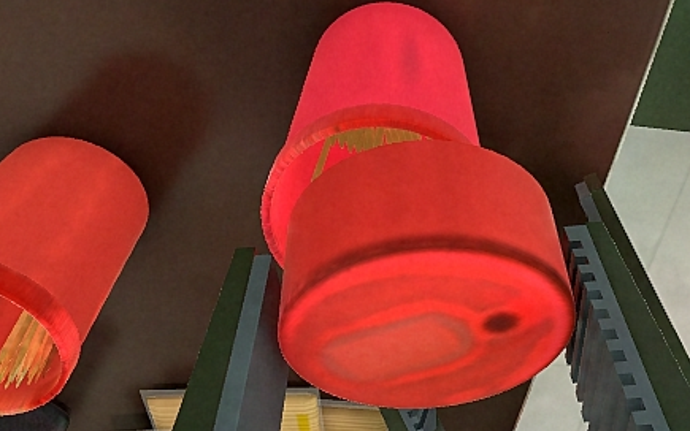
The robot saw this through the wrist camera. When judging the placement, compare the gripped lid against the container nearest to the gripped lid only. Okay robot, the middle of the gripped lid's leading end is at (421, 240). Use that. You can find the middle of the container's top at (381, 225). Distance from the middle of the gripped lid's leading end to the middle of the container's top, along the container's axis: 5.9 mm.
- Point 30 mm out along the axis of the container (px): (375, 334)
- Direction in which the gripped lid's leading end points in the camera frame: [-0.08, -0.70, 0.70]
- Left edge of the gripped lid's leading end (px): (288, 244)

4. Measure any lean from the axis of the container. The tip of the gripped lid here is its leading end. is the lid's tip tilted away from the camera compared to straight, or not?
no

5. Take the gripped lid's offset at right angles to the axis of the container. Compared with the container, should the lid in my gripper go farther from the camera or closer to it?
It should go farther from the camera.

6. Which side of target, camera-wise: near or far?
Near.
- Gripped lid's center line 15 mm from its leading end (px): (426, 304)
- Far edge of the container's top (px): (382, 312)
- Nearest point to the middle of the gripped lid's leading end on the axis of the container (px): (380, 243)
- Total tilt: 12°
